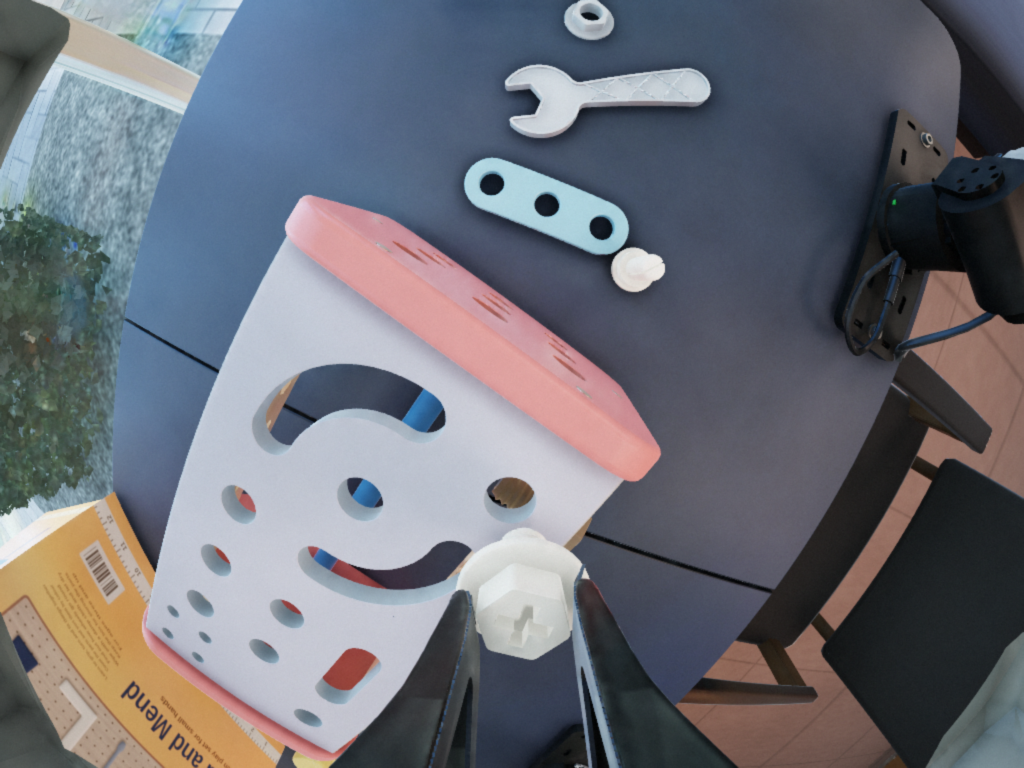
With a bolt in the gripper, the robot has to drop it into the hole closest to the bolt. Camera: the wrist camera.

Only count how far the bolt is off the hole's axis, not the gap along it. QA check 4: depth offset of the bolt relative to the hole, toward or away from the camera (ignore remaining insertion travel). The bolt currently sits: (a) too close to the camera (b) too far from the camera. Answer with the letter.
b

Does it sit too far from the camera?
Yes.

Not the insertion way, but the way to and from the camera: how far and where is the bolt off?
11.8 mm too far from the camera

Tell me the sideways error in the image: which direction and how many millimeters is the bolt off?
Right, 4.4 mm

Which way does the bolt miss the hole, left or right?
right

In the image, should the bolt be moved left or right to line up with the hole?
Left

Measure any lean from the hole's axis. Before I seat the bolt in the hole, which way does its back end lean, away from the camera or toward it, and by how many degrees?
Toward the camera, by 3.3 degrees.

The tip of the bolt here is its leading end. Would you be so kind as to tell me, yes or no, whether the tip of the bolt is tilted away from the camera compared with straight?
Yes
